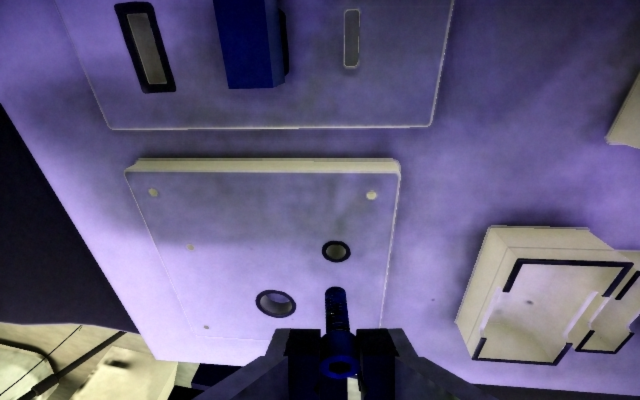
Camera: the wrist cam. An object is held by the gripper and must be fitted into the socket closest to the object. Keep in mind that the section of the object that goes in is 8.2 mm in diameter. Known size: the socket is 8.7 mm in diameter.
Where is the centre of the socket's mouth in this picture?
(336, 251)
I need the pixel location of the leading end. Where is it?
(335, 292)
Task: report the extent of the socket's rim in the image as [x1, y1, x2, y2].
[326, 244, 345, 259]
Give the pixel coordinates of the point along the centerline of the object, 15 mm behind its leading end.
(337, 327)
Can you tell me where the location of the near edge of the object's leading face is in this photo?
(335, 285)
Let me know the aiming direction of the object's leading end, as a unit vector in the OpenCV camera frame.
[0.00, -0.49, 0.87]
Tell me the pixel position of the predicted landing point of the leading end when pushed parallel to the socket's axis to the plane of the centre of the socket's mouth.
(336, 260)
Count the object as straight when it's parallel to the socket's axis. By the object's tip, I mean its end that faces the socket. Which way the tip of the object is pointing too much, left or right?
It points too much to the left.
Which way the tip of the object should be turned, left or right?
It should be turned to the right.
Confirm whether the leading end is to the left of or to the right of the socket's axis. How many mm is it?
right, 0.4 mm
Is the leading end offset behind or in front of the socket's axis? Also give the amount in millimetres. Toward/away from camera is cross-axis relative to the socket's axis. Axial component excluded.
behind, 5.3 mm
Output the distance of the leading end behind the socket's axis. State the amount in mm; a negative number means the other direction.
5.3
